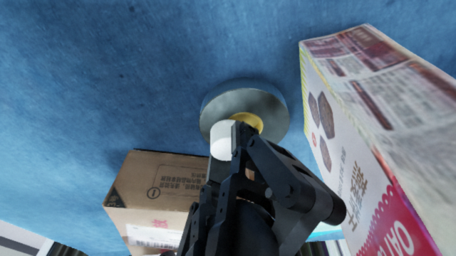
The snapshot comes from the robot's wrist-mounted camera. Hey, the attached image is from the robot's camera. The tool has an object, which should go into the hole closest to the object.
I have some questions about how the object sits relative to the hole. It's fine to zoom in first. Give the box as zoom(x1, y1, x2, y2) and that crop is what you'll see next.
zoom(170, 60, 290, 180)
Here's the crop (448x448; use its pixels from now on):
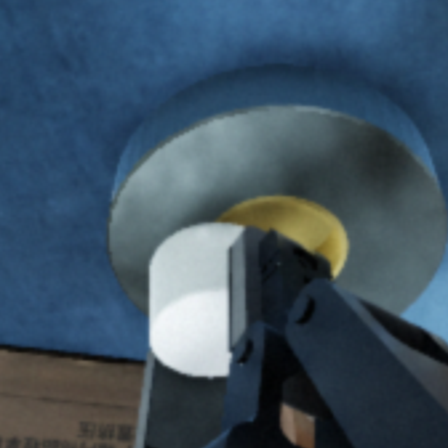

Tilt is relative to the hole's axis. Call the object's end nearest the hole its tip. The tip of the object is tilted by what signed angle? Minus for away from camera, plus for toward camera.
+3°

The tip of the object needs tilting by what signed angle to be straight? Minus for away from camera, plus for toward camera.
-3°

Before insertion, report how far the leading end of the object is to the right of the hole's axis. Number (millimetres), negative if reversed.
-16.6

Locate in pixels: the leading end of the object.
(210, 265)

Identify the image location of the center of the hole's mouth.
(275, 251)

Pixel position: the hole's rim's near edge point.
(276, 200)

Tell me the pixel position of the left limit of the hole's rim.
(209, 252)

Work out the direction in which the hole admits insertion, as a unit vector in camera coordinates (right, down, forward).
[0.02, -0.68, 0.73]

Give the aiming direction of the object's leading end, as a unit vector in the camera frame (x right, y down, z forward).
[-0.11, -0.71, 0.69]

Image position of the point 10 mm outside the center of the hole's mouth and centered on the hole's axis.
(276, 279)

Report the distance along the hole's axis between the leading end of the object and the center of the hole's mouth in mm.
4.6 mm

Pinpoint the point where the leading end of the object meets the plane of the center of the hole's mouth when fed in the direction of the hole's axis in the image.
(211, 253)

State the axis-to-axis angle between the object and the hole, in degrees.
8
